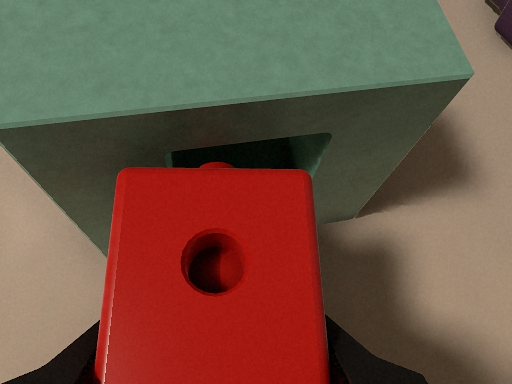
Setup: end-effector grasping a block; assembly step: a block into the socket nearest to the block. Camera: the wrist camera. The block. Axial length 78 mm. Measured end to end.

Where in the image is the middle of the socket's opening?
[246, 180]

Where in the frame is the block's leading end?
[217, 167]

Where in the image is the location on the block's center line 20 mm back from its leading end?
[216, 254]

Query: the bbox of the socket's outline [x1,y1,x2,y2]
[163, 131, 334, 217]

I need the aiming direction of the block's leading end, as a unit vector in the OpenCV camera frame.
[-0.03, -0.92, 0.40]

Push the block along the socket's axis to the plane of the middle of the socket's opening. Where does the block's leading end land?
[216, 163]

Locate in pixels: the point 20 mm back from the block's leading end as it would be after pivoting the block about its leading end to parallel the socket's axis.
[232, 252]

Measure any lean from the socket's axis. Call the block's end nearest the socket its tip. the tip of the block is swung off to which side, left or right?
right

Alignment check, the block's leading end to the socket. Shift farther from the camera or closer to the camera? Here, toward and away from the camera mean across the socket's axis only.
farther

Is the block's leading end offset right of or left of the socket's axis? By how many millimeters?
6 mm left

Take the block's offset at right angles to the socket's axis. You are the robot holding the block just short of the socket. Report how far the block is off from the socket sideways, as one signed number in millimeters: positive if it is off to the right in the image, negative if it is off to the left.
-6 mm
